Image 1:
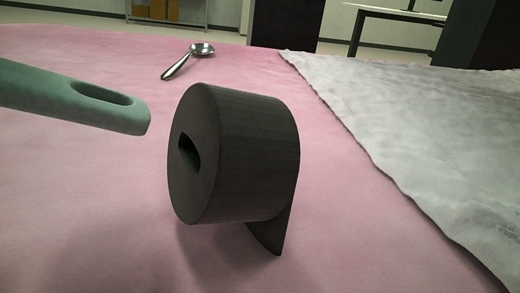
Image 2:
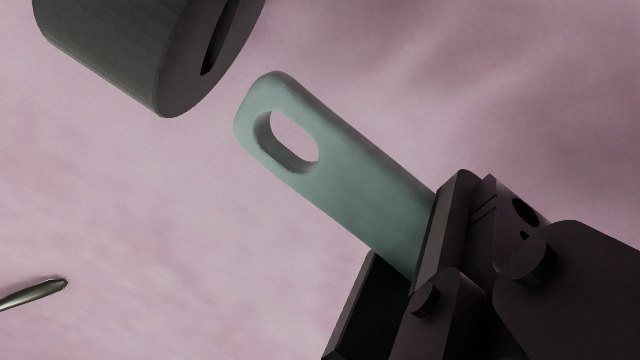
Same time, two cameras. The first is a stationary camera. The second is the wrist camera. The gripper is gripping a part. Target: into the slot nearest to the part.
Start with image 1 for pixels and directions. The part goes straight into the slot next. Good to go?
No. Swing the part's tail end 8 deg toward the bottom of the picture and 4 deg further from the camera, pivoting on its leading end. Move the part 10.2 mm toward the bottom of the picture and 1.3 mm nearer to the camera. Then push it straight in.
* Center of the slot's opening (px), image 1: (188, 152)
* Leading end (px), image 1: (146, 117)
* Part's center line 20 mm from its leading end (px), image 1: (76, 99)
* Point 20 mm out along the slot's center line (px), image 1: (126, 148)
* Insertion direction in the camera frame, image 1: [0.83, 0.08, 0.55]
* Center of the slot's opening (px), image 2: (219, 35)
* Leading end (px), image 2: (246, 100)
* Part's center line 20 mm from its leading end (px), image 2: (312, 153)
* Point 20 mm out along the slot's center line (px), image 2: (288, 82)
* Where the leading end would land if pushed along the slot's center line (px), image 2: (193, 65)
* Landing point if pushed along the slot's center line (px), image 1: (190, 123)

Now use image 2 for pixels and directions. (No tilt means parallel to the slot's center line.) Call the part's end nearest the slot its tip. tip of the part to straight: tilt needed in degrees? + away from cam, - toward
-8°
